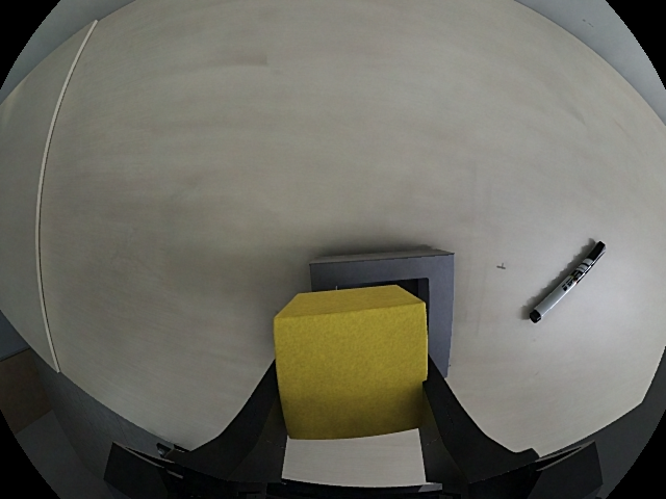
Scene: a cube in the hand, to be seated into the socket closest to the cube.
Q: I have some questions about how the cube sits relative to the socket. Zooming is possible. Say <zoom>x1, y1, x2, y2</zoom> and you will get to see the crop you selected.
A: <zoom>200, 150, 510, 460</zoom>
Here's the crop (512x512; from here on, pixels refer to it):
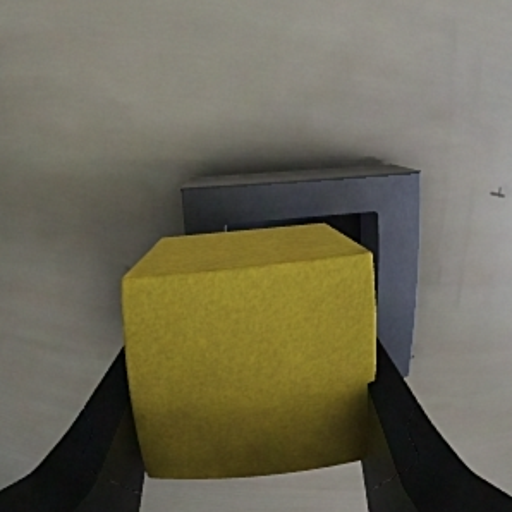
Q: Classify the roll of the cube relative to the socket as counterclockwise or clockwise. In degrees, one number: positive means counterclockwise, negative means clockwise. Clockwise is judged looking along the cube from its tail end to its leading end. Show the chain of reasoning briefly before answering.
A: Across its leading end, its midline runs from [166, 315] to [331, 301]
Matched to the socket, that would run from [166, 313] to [331, 303]
So it's rolled about 2° counterclockwise
Final answer: 2
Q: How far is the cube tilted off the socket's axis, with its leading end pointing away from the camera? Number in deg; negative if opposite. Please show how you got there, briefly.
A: Leading end at [249, 310]
50 mm back along its center line: [253, 371]
If it were straight, that would be at [253, 386]
The difference has a component of 13.9 px closer to the camera
At about 3.06 px/mm, that's 13.9 / 3.06 = 4.5 mm
Its tail end leans asin(4.5 / 50) = 5° that way, so its leading end points farther from the camera
Final answer: 5
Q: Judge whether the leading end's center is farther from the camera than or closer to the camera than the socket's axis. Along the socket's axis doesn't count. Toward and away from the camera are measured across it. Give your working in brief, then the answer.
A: Leading end at [249, 310], socket at [304, 291]
Gap along the axis ≈ 23.6 mm
Pushed straight in, it lands at [247, 287]
Its miss has a component of 17.6 px closer to the camera
Scale that way ≈ 2.13 px/mm
Offset = 17.6 / 2.13 = 8.3 mm
Final answer: closer
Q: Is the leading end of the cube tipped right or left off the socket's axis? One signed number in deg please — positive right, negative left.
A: -1
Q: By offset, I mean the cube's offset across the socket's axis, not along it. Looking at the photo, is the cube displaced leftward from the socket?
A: Yes
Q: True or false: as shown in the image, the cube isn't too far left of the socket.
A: False
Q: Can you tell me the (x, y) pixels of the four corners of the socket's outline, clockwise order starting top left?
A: [221, 222], [379, 210], [374, 347], [231, 361]
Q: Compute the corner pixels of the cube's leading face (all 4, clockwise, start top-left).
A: [157, 236], [327, 221], [333, 371], [176, 384]
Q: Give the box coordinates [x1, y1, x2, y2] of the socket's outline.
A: [221, 210, 379, 361]
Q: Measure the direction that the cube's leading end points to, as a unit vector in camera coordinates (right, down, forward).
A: [0.04, 0.01, 1.00]
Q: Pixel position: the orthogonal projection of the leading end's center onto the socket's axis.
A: [313, 314]
